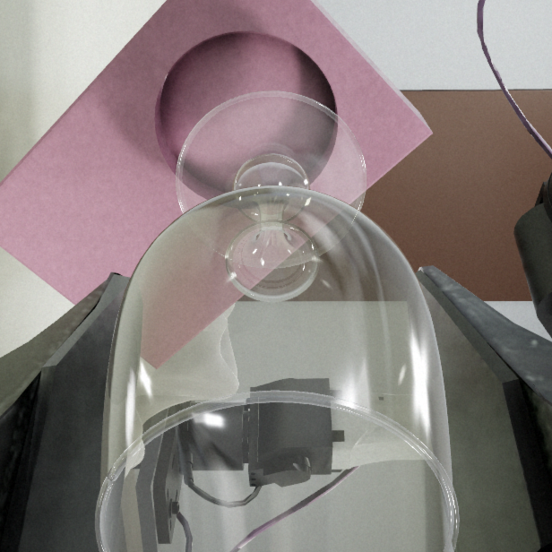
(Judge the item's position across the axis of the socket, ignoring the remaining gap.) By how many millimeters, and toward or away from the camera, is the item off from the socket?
11 mm away from the camera.
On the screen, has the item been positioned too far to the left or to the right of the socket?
It has been positioned too far to the right.
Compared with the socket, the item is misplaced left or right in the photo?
Right
